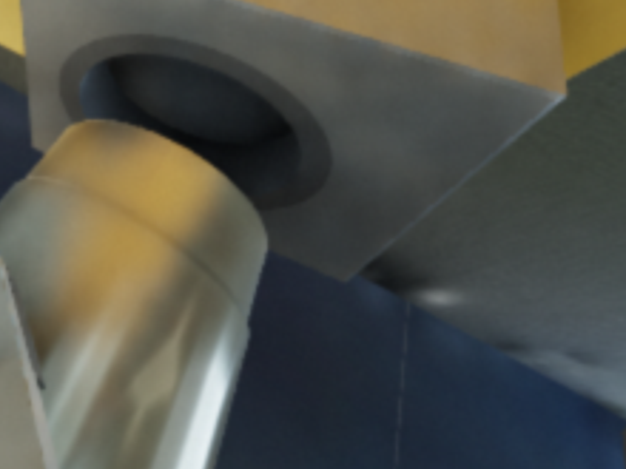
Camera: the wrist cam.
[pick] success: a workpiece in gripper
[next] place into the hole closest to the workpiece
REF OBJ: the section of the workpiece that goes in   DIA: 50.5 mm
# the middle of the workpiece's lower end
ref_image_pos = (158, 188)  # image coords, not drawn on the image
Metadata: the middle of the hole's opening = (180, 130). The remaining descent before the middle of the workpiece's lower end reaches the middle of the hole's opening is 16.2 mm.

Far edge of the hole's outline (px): (161, 179)
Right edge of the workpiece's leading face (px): (264, 248)
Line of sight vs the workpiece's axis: 66 degrees
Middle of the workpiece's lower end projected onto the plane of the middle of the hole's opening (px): (180, 130)
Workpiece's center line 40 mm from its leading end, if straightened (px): (86, 375)
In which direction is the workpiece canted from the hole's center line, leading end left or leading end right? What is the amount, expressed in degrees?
Right, 6 degrees
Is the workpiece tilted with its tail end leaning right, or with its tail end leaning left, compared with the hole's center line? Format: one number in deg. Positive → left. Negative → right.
6
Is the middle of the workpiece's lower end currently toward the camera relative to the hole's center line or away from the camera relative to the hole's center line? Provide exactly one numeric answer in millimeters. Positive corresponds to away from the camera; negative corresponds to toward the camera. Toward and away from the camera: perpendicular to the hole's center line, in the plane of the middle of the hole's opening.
-0.1
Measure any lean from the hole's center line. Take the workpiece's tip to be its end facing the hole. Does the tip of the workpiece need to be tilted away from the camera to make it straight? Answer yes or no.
yes
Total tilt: 7 degrees
